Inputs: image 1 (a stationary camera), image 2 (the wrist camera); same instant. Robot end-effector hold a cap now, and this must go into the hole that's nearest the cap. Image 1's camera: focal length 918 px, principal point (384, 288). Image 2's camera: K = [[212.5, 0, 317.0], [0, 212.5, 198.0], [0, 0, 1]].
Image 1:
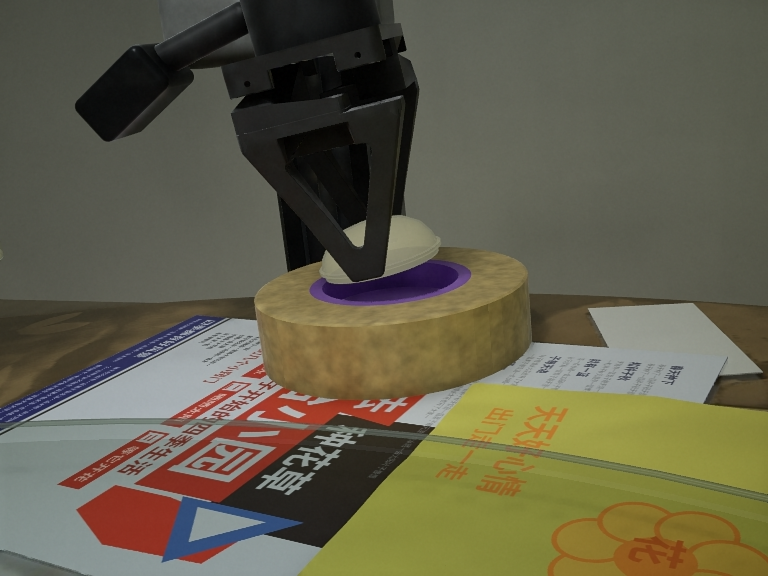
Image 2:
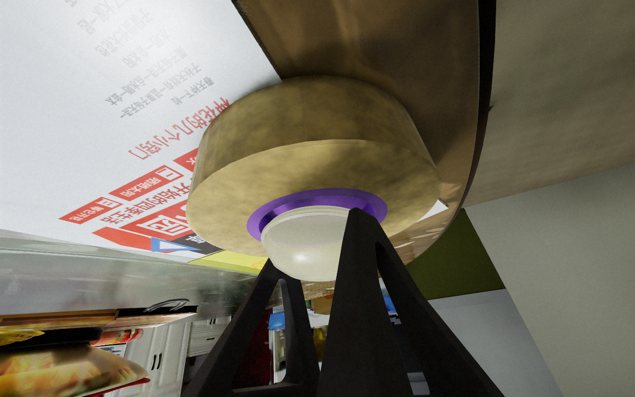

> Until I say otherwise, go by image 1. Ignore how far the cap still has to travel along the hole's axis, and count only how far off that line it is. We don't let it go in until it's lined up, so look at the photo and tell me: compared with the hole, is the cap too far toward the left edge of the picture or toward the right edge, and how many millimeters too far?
Toward the left edge, 2.8 mm
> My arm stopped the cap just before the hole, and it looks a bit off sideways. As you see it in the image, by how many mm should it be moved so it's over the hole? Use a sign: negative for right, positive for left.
-2.8 mm
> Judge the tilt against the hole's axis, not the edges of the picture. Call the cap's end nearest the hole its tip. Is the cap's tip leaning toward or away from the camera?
It's leaning toward the camera.
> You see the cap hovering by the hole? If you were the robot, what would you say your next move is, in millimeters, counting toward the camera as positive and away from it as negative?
+3.9 mm
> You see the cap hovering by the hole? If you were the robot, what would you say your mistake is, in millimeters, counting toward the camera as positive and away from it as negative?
-3.9 mm
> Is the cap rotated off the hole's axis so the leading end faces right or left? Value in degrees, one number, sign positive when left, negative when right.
-8.7
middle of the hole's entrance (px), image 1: (390, 280)
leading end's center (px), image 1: (382, 263)
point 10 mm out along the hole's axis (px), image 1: (387, 259)
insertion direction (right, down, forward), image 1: [0.10, 0.96, 0.27]
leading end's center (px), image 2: (319, 235)
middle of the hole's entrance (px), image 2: (318, 225)
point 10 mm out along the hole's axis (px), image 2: (320, 243)
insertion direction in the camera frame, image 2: [-0.12, -0.86, 0.50]
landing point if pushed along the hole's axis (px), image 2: (318, 222)
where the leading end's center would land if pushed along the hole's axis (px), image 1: (383, 279)
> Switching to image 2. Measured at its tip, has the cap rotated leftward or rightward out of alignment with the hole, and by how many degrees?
Rightward, 5.8°
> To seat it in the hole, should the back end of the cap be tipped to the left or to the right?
right
